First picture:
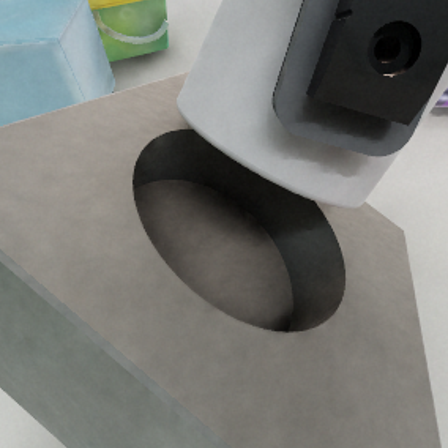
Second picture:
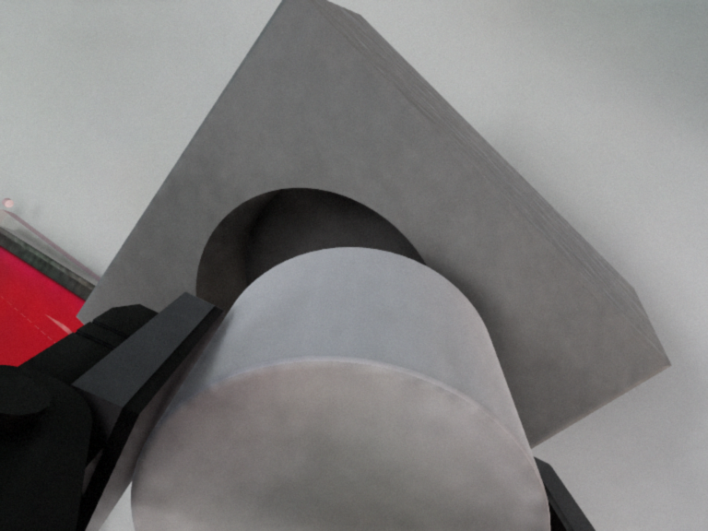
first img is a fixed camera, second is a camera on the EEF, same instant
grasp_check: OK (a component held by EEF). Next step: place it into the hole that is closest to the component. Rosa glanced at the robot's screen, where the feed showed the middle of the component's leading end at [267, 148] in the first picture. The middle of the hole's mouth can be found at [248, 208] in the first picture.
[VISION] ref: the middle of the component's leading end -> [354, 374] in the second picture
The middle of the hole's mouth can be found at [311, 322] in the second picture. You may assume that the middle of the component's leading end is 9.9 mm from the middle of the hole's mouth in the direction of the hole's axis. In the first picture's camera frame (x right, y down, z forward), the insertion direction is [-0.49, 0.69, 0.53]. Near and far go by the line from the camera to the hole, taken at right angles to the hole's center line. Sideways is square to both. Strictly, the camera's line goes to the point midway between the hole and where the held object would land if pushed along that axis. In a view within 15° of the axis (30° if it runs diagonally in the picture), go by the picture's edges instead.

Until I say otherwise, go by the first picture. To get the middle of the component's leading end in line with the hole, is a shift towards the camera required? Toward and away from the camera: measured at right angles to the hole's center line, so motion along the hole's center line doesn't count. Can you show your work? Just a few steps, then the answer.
The first picture: leading end at [267, 148], hole at [248, 208]
The second picture: leading end at [354, 374], hole at [311, 322]
Let g be the gap along the axis, d the offset away from the first picture's camera, and s the offset to the right in the first picture
s ≈ -5.9 mm
In the first picture it looks 15.3 mm out along the axis: 0.82 g + 0.58 d + 0.03 s = 15.3
In the second picture it looks 13.2 mm across the axis (right is positive): 1.0 d - 0.06 s = 13.2
Solving: g = 9.8 mm, d = 12.8 mm
So: Yes

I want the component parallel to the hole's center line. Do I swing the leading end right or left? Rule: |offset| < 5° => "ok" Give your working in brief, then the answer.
Leading end at [267, 148]
10 mm back along its center line: [286, 115]
If it were straight, that would be at [290, 120]
The difference has a component of 5.7 px left
At about 3.93 px/mm, that's 5.7 / 3.93 = 1.5 mm
Its rear end leans asin(1.5 / 10) = 9° that way, so its leading end points right
So: Left

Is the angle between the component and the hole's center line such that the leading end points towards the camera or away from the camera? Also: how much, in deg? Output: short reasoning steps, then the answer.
Leading end at [267, 148]
10 mm back along its center line: [286, 115]
If it were straight, that would be at [290, 120]
The difference has a component of 3.0 px away from the camera
At about 1.31 px/mm, that's 3.0 / 1.31 = 2.3 mm
Its rear end leans asin(2.3 / 10) = 13° that way, so its leading end points towards the camera
So: Towards, 13°
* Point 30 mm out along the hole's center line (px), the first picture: [328, 114]
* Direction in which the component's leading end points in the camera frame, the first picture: [-0.45, 0.84, 0.30]
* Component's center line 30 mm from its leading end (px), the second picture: [340, 496]
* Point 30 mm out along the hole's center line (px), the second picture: [238, 396]
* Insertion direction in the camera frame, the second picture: [0.32, -0.31, 0.89]
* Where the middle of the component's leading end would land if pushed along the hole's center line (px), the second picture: [369, 351]
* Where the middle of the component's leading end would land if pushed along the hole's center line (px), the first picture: [248, 173]
